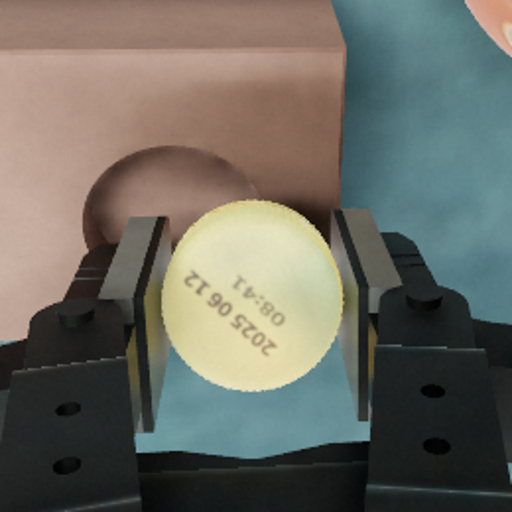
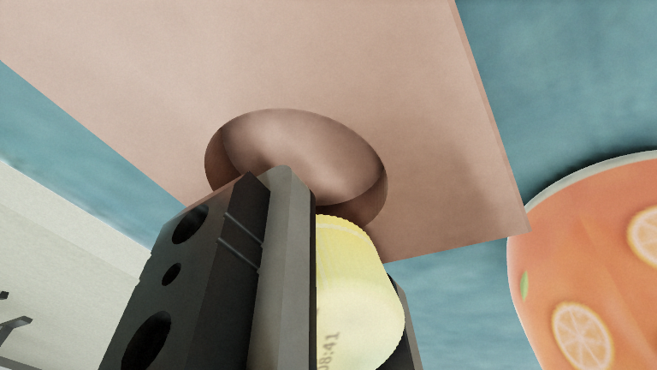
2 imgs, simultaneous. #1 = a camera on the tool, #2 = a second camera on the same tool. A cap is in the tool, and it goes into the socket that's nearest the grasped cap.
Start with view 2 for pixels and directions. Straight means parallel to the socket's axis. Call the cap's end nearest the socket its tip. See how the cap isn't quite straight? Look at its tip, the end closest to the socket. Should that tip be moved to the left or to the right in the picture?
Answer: Right
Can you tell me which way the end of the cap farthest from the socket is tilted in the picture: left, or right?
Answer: Right
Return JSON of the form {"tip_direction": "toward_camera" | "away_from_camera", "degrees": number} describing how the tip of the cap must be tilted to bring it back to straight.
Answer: {"tip_direction": "toward_camera", "degrees": 17}
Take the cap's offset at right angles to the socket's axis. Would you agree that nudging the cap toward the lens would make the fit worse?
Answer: No
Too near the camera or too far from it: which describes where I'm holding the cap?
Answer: Too far from it.
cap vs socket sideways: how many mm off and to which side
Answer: 5.1 mm, right
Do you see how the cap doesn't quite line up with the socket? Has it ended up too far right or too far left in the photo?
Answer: It's ended up too far right.
